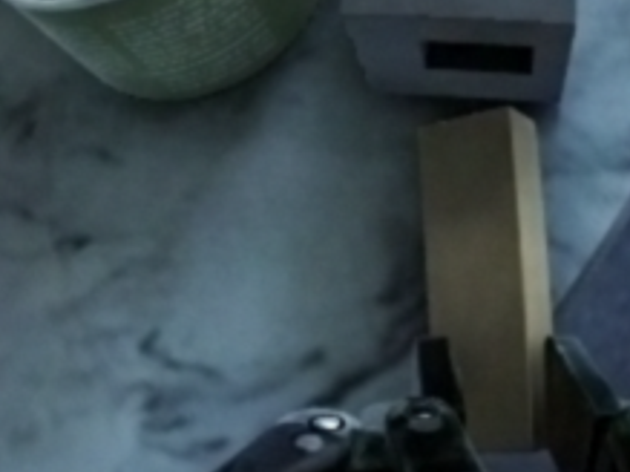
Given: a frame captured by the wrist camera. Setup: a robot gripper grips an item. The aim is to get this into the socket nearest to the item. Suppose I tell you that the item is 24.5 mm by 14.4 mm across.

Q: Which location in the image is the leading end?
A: [476, 123]
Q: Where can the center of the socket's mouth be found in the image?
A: [477, 57]
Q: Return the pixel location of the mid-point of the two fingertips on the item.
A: [490, 373]
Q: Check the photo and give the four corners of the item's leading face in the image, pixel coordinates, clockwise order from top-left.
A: [416, 127], [509, 104], [535, 121], [446, 141]
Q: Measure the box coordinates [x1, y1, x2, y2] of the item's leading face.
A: [416, 104, 535, 141]
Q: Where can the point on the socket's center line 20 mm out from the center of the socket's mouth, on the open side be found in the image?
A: [471, 138]
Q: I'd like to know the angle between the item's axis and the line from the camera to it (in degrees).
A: 71
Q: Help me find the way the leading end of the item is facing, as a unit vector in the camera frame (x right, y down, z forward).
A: [-0.04, -0.99, 0.13]
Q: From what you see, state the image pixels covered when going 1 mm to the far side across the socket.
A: 1.8
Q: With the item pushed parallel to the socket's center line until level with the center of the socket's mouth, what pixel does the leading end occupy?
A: [479, 71]
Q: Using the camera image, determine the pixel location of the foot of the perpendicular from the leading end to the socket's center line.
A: [473, 112]
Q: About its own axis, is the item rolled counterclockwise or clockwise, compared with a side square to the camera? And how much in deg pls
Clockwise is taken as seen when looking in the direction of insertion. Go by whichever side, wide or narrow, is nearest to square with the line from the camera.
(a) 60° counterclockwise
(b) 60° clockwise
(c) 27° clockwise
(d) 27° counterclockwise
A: d
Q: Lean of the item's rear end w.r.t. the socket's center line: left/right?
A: Right
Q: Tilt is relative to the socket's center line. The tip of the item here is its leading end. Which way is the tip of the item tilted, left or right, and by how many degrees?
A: Left, 8 degrees
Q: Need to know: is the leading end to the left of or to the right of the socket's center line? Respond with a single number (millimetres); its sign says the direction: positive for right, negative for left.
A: 1
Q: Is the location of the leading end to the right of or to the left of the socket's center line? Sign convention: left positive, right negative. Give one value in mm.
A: -1
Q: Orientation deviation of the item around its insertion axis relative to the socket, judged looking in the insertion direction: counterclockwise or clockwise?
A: counterclockwise
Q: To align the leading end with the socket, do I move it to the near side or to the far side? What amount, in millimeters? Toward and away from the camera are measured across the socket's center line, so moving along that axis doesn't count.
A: 8 mm to the near side
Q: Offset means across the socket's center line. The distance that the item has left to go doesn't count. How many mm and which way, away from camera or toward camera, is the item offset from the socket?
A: 8 mm away from the camera.
